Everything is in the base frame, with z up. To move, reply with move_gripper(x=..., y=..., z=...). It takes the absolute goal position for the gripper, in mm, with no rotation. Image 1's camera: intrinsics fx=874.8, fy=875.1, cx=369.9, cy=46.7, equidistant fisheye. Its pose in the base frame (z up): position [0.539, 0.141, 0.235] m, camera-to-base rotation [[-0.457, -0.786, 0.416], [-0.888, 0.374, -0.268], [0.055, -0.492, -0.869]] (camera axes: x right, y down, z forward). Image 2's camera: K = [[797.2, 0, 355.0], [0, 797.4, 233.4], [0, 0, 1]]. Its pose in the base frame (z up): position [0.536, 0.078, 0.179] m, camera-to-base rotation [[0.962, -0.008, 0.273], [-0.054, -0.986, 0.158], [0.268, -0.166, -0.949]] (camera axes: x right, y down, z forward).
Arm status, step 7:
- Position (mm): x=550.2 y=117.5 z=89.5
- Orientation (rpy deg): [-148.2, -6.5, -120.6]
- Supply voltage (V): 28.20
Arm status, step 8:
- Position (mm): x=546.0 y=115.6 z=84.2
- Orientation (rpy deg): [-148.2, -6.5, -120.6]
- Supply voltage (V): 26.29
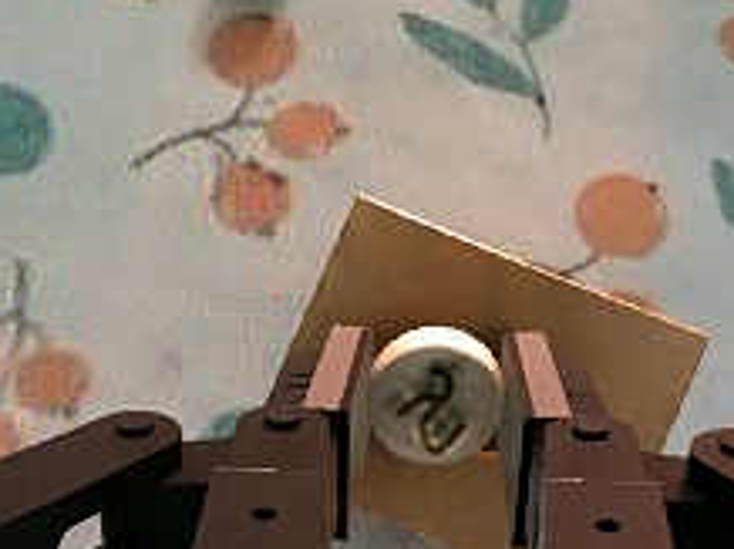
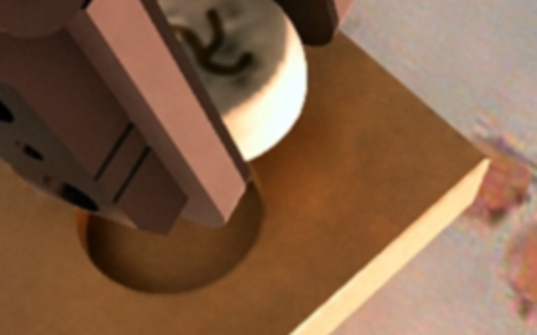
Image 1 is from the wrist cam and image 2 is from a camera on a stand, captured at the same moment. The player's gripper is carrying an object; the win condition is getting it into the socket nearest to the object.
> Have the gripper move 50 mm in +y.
move_gripper(x=546.0, y=165.6, z=84.2)
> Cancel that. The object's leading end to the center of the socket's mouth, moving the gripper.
move_gripper(x=539.8, y=103.8, z=70.4)
